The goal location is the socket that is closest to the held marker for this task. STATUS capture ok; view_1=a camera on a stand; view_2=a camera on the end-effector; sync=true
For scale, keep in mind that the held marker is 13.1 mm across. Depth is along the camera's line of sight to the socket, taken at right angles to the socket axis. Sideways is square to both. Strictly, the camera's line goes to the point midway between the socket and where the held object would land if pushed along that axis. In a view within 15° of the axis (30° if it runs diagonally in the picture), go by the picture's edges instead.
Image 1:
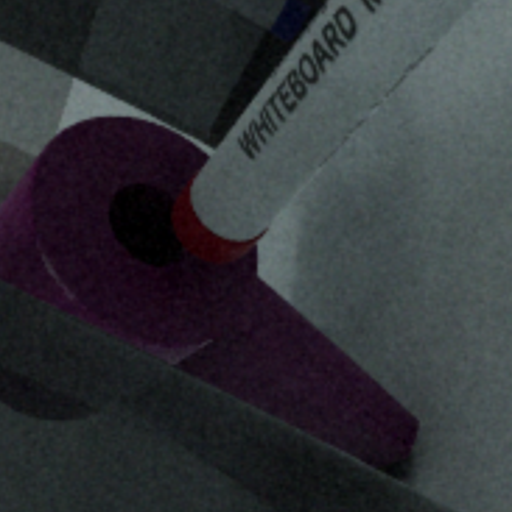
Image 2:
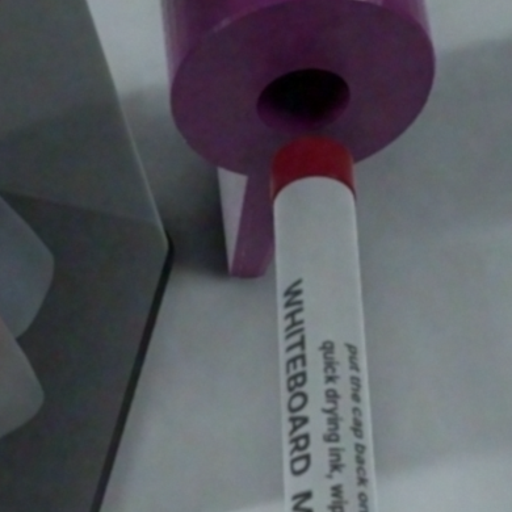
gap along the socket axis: 6.0 mm
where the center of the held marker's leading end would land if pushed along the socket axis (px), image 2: [307, 132]
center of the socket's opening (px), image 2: [303, 103]

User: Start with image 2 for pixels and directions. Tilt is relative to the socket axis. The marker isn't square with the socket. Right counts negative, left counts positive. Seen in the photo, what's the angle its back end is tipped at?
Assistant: 4°

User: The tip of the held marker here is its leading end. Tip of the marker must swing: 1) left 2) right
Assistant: 1

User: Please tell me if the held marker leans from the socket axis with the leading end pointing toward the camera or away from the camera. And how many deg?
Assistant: away, 10 degrees

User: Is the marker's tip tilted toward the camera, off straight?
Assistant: No.

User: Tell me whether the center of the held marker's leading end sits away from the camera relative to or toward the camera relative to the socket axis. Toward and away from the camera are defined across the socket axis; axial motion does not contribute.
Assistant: away

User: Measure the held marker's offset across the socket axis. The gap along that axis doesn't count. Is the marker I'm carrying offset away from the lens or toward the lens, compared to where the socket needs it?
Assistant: It's offset away from the lens.
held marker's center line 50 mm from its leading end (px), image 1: [379, 25]
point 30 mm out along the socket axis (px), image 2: [329, 290]
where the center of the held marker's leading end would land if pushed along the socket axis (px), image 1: [191, 241]
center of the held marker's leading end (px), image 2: [311, 166]
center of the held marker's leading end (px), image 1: [212, 224]
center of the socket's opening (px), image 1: [151, 223]
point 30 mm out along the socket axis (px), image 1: [262, 122]
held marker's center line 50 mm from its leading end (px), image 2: [328, 464]
